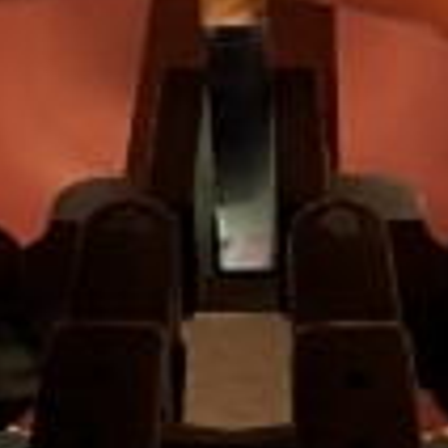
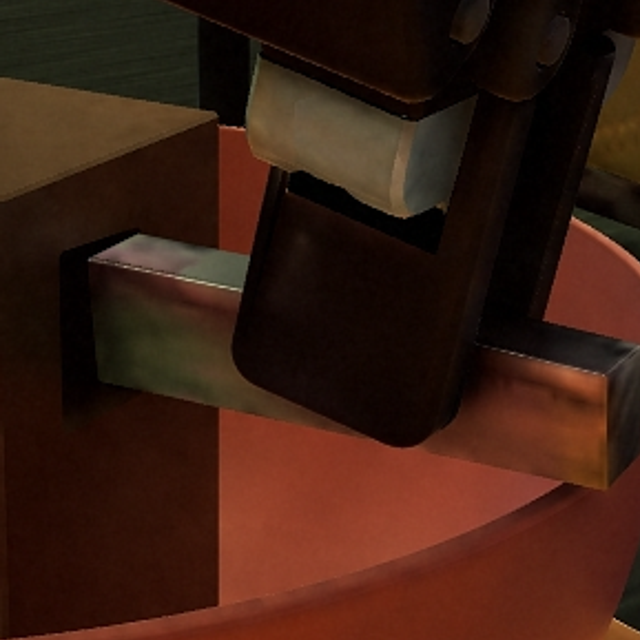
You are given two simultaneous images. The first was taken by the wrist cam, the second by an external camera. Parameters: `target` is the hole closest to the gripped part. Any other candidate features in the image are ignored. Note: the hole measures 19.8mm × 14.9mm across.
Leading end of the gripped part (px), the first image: (244, 240)
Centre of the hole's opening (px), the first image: (242, 233)
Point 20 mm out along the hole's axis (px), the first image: (237, 162)
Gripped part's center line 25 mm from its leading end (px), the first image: (239, 146)
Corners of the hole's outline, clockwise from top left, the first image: (205, 191), (285, 191), (283, 277), (197, 276)
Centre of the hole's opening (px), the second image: (102, 325)
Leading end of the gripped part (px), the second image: (115, 303)
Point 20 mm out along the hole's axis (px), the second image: (272, 359)
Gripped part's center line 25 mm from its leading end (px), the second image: (329, 350)
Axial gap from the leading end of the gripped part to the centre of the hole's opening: 1.9 mm
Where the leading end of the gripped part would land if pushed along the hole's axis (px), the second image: (99, 300)
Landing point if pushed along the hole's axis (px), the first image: (244, 246)
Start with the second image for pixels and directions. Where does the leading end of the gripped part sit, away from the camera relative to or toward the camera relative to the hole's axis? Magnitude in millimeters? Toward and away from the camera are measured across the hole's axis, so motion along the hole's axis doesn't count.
1.5 mm toward
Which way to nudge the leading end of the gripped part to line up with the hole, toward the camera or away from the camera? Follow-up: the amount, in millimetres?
1.5 mm away
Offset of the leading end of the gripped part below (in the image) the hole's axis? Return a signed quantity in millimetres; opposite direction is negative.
-2.5
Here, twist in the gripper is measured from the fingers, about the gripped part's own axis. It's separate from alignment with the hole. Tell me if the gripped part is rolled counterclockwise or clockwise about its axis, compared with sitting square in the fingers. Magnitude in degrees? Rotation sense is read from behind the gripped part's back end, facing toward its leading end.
5° counterclockwise
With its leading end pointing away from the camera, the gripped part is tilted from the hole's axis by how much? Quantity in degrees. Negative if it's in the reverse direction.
0
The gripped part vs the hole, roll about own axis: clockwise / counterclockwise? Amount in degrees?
7° counterclockwise
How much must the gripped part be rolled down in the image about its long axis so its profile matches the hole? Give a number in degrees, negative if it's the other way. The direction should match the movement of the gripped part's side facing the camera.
-7
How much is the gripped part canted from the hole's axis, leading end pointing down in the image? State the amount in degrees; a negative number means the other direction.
-1
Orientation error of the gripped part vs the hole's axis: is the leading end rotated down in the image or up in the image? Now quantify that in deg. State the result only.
1° up
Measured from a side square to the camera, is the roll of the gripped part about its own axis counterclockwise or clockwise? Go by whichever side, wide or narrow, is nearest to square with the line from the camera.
Counterclockwise
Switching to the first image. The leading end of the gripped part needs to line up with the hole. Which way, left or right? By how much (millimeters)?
0.2 mm left
